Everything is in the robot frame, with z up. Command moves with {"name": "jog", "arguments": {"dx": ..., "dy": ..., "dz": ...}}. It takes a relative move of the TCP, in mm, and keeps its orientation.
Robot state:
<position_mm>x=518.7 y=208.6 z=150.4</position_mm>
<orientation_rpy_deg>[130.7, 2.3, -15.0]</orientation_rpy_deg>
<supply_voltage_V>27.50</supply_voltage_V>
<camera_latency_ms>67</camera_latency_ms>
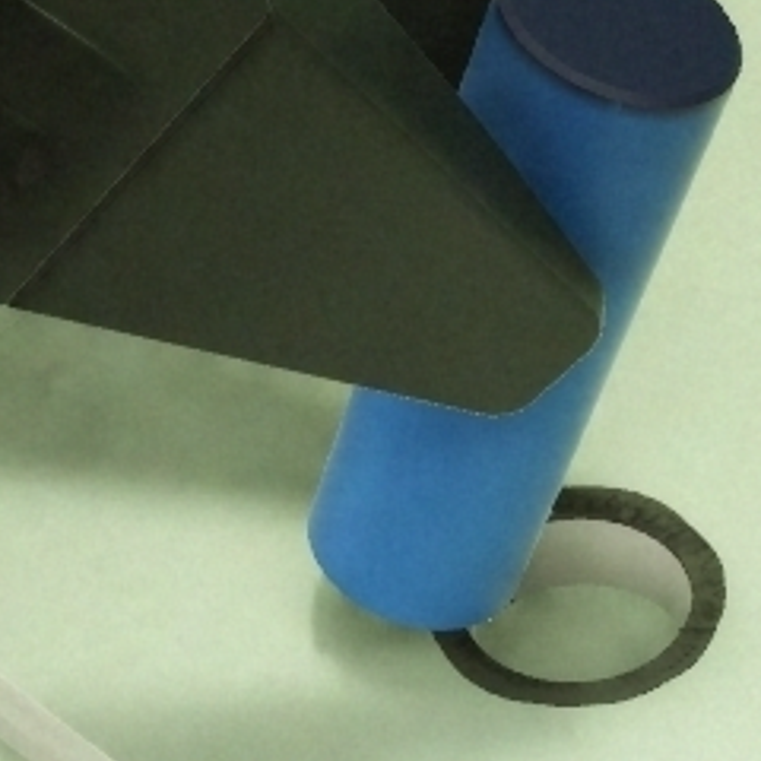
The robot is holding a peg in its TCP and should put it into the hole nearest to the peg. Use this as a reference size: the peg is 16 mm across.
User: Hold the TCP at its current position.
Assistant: {"name": "jog", "arguments": {"dx": 0.0, "dy": 0.0, "dz": 0.0}}
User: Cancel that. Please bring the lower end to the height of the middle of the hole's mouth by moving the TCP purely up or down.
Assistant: {"name": "jog", "arguments": {"dx": 0.0, "dy": 0.0, "dz": -5.8}}
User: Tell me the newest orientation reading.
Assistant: [130.7, 2.3, -15.0]
